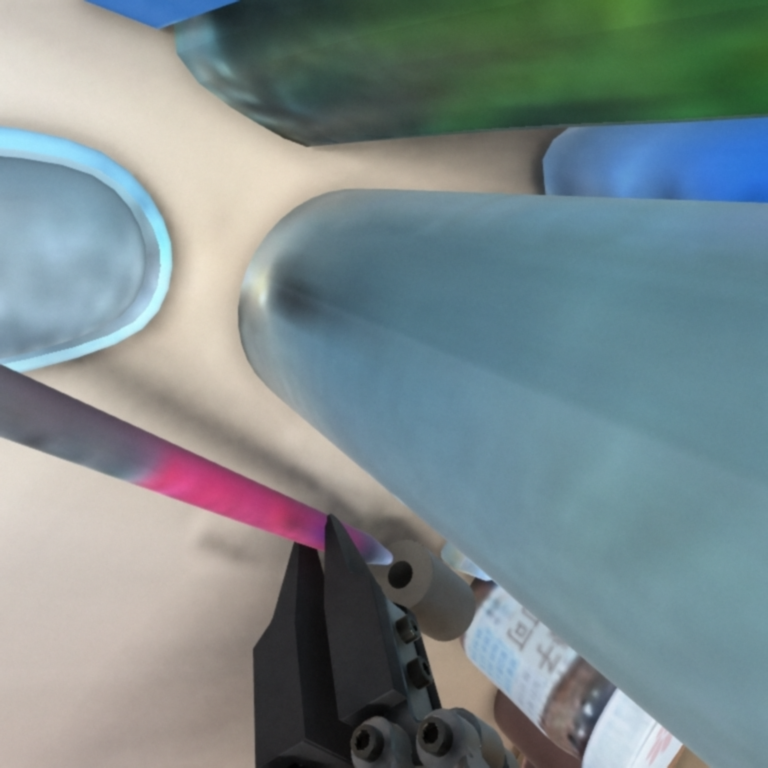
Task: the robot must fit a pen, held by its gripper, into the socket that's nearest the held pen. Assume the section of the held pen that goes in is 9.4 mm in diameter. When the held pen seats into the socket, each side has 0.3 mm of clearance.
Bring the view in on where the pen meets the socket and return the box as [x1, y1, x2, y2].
[350, 510, 460, 620]
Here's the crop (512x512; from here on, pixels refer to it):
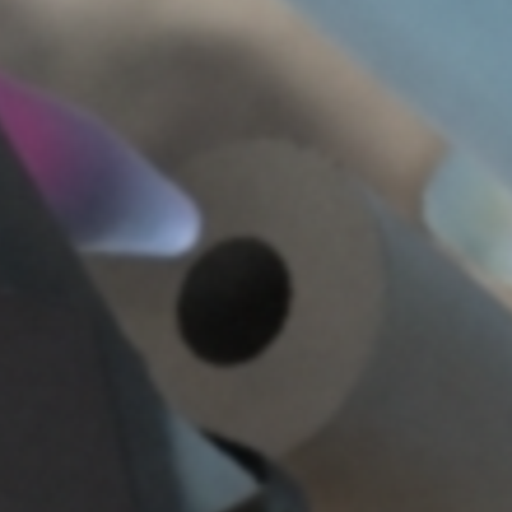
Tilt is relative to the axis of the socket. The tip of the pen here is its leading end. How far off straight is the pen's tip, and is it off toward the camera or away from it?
10°, away from the camera
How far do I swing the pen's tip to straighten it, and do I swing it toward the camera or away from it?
10°, toward the camera
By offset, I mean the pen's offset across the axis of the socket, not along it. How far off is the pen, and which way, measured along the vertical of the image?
2 mm toward the top
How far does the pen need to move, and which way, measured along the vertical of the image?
2 mm toward the bottom
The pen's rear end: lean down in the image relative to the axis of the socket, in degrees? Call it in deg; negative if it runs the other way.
6
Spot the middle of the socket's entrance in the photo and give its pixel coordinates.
(233, 300)
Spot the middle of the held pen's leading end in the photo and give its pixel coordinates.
(173, 224)
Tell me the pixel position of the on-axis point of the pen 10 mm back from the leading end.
(115, 200)
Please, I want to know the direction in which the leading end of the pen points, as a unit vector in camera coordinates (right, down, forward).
[0.42, 0.42, 0.80]
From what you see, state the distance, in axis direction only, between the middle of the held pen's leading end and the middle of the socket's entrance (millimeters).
12 mm
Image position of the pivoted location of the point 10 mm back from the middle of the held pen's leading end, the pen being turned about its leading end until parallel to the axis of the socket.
(107, 175)
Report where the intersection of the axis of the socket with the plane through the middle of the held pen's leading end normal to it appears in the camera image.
(160, 248)
